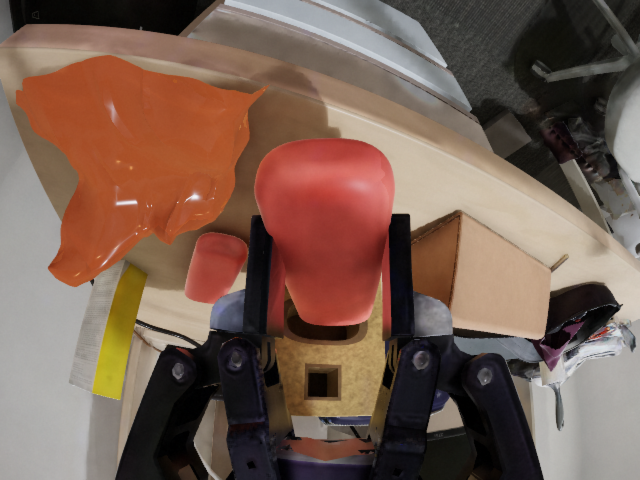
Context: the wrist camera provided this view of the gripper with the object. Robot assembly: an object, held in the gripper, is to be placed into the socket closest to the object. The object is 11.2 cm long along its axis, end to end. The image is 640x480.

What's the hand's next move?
Swing the object's tail end 15 deg right, pivoting on its leading end. Move the object 4.7 mm left and 6.5 mm down in the image. Then slide it straight in.
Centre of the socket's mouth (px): [324, 320]
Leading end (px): [334, 306]
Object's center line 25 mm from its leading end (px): [333, 289]
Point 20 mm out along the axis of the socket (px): [332, 310]
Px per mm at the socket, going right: 1.8
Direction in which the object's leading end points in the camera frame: [0.07, 0.52, 0.85]
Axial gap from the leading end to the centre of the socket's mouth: 6.6 mm
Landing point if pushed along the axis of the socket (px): [332, 310]
